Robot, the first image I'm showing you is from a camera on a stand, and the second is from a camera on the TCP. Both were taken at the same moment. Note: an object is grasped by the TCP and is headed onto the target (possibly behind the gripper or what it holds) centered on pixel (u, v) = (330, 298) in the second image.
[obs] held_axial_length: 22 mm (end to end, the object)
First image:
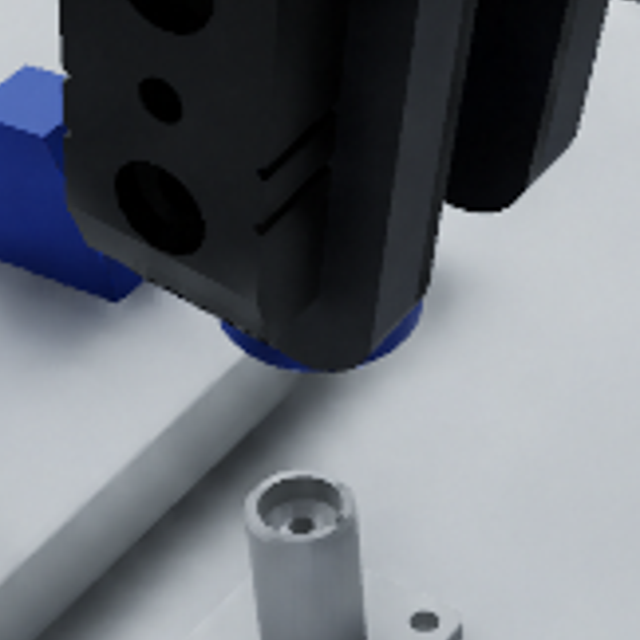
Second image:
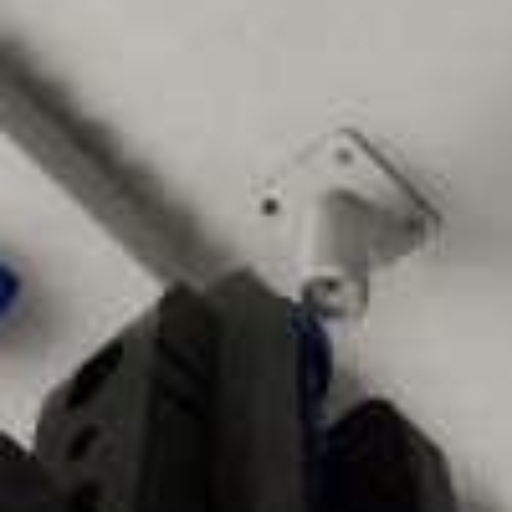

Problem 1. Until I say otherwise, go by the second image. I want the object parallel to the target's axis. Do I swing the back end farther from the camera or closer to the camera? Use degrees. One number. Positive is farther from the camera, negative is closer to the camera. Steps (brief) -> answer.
Leading end at [260, 350]
10 mm back along its center line: [253, 422]
If it were straight, that would be at [245, 425]
The difference has a component of 4.4 px closer to the camera
At about 8.23 px/mm, that's 4.4 / 8.23 = 0.5 mm
Its back end leans asin(0.5 / 10) = 3° that way, so its leading end points farther from the camera
Answer: 3

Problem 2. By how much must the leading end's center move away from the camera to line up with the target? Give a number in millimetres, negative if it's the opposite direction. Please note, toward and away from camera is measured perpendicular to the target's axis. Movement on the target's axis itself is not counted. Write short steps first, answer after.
The second image: leading end at [260, 350], target at [330, 298]
The first image: leading end at [318, 307], target at [299, 504]
Let g be the gap along the axis, d the offset away from the second image's camera, and s the offset to the right in the second image
s ≈ -6.2 mm
In the second image it looks 6.1 mm out along the axis: 0.64 g + 0.77 d + 0.03 s = 6.1
In the first image it looks 2.8 mm across the axis (right is positive): -1.0 d = 2.8
Solving: g = 13.2 mm, d = -2.8 mm
Answer: 2.8
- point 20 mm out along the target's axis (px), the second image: [310, 437]
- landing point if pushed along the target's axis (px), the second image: [278, 266]
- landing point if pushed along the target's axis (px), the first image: [330, 445]

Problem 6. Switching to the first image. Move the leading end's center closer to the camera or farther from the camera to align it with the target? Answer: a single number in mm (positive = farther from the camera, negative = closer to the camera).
-6.3

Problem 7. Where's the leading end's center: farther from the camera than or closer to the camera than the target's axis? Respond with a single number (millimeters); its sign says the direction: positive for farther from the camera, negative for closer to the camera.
6.3
